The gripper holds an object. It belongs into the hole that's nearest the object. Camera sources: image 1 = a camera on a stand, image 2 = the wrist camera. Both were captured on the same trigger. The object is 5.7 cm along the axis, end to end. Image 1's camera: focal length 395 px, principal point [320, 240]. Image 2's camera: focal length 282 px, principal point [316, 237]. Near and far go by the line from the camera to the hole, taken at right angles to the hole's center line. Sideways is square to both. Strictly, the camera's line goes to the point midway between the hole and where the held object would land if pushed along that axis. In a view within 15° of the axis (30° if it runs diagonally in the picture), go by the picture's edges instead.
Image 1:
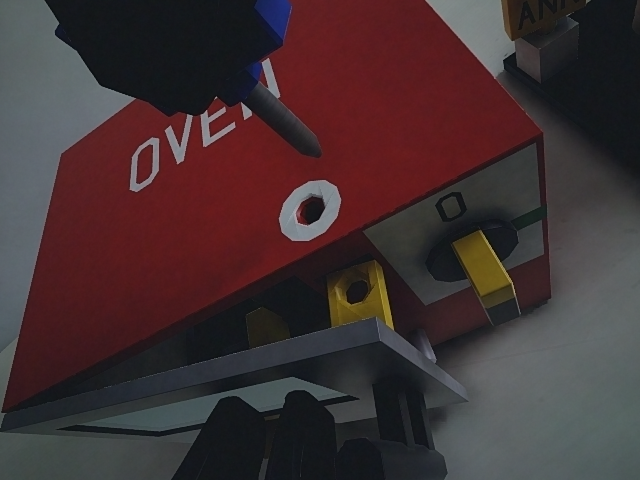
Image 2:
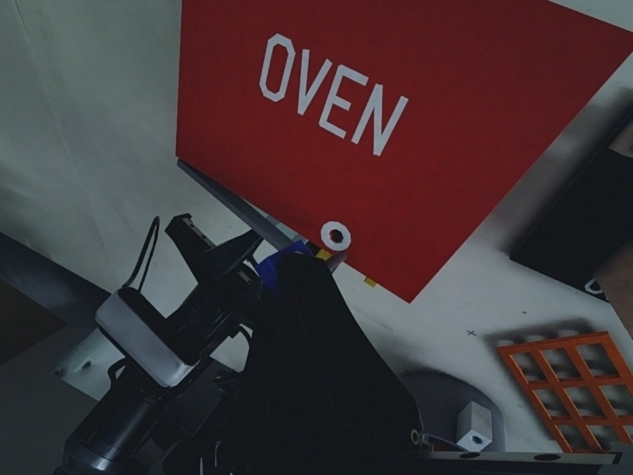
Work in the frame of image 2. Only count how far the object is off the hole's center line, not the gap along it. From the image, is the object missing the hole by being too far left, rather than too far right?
No
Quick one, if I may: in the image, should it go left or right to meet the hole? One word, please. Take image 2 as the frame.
left
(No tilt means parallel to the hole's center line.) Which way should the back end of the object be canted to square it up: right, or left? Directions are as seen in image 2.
It should be canted right.
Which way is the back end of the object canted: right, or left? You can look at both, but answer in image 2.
It's canted left.
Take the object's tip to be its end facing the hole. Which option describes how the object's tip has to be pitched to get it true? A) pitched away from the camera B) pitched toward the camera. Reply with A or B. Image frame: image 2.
B
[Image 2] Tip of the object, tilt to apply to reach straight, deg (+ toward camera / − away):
2°
